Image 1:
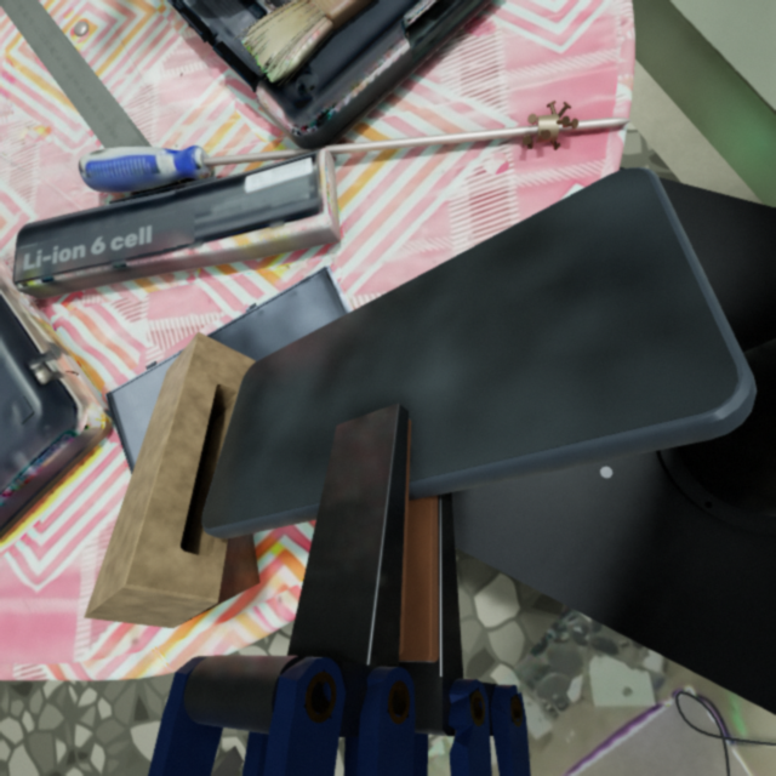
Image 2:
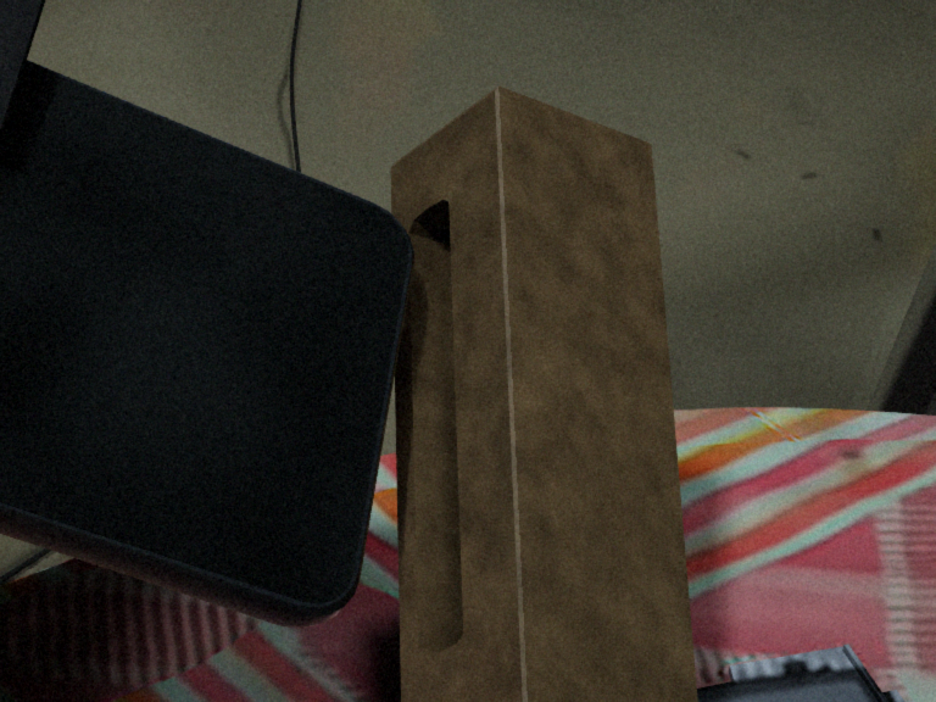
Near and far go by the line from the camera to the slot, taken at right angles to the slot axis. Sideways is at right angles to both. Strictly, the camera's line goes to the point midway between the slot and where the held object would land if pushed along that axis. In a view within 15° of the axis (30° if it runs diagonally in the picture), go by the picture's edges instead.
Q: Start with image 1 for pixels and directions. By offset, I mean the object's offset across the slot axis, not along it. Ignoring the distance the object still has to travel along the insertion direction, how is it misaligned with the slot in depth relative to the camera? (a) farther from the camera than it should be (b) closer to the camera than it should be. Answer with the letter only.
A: a

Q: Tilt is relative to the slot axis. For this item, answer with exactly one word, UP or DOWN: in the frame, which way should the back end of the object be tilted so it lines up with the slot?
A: UP

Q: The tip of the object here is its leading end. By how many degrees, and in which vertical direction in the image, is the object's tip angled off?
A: 13° up

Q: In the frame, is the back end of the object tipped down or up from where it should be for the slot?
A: down
